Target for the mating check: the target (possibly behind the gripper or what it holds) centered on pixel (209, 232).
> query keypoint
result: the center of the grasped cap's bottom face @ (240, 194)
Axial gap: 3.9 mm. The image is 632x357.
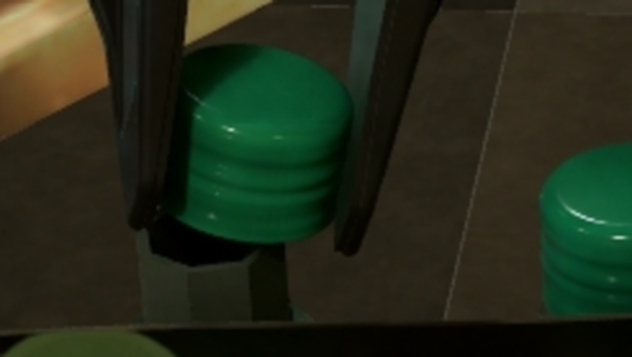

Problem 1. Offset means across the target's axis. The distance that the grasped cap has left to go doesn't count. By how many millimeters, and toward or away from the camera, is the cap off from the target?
2.5 mm away from the camera.
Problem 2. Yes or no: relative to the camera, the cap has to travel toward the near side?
Yes
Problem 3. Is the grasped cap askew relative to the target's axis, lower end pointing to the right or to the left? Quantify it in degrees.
14° left
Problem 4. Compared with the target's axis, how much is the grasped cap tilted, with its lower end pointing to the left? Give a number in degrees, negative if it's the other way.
14
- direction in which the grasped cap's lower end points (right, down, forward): [-0.17, 0.88, 0.45]
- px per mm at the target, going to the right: 7.6
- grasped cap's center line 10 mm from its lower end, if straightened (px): (235, 128)
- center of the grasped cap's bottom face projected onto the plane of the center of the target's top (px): (242, 219)
